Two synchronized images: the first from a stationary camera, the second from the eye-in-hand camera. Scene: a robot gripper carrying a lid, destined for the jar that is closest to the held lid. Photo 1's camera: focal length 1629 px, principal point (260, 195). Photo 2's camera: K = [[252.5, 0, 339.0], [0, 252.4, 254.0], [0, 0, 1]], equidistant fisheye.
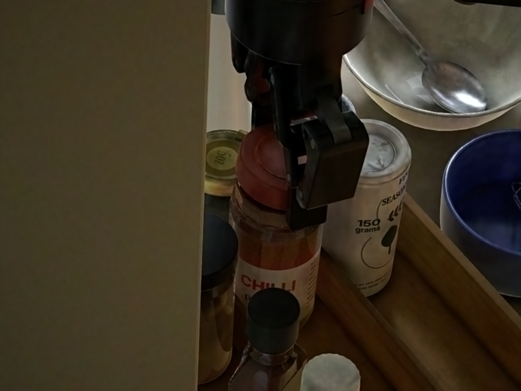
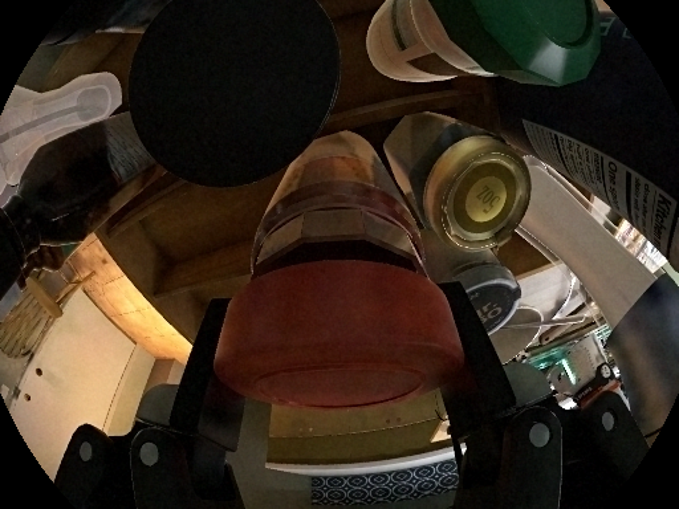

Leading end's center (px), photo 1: (284, 175)
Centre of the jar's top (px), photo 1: (279, 181)
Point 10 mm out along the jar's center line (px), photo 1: (280, 169)
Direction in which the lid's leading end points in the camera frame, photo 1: [-0.18, 0.69, 0.70]
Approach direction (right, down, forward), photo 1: [-0.04, 0.67, 0.74]
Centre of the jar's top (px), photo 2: (339, 314)
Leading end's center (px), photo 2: (338, 334)
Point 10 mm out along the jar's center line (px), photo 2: (340, 347)
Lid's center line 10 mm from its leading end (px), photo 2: (340, 372)
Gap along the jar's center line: 5.0 mm
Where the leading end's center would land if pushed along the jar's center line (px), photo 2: (338, 319)
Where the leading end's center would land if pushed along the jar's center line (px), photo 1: (283, 181)
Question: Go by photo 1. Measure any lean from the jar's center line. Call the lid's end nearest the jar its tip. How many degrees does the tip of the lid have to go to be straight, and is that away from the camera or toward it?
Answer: 3°, away from the camera
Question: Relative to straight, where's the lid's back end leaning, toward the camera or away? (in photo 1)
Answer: It's leaning away from the camera.
